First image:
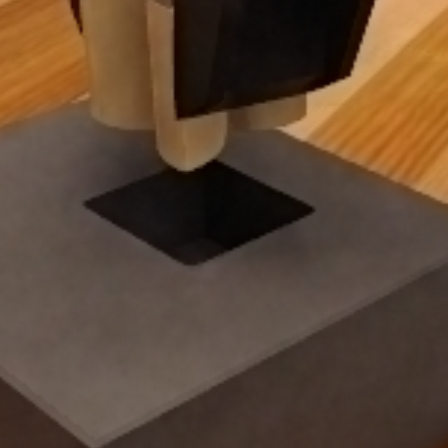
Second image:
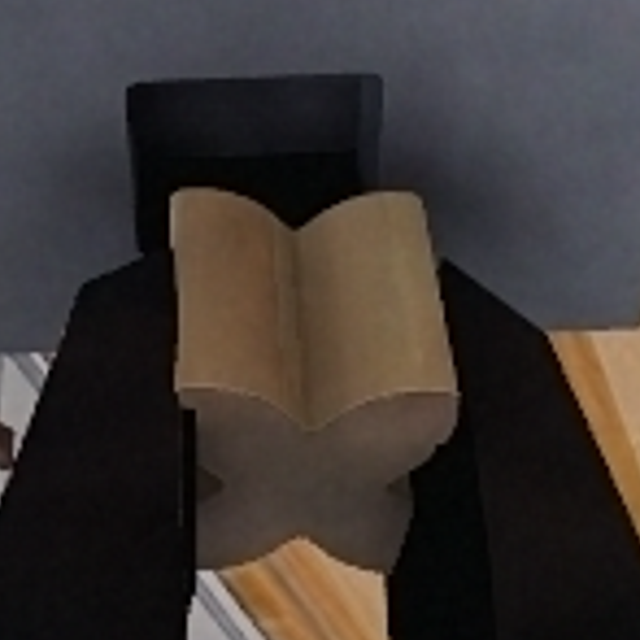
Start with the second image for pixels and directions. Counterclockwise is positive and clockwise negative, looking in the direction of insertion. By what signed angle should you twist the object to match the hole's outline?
+3°

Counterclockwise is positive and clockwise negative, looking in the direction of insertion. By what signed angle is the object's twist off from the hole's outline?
-3°

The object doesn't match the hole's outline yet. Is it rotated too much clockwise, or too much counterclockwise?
It's rotated too much clockwise.

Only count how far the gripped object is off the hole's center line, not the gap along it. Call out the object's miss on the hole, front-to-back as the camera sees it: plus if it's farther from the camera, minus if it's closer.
+2 mm

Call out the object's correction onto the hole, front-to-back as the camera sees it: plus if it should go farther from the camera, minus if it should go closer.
-2 mm

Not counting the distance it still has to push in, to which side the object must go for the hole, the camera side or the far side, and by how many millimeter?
To the camera side, 2 mm.

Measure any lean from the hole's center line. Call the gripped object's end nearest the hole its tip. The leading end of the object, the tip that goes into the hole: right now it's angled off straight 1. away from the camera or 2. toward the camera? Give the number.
1

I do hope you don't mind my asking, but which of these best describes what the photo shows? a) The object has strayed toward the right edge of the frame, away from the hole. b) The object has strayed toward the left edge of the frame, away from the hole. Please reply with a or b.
a

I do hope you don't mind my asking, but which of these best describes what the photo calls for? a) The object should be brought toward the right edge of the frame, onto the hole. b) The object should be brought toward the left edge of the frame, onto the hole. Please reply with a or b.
b

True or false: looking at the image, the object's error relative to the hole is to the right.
True
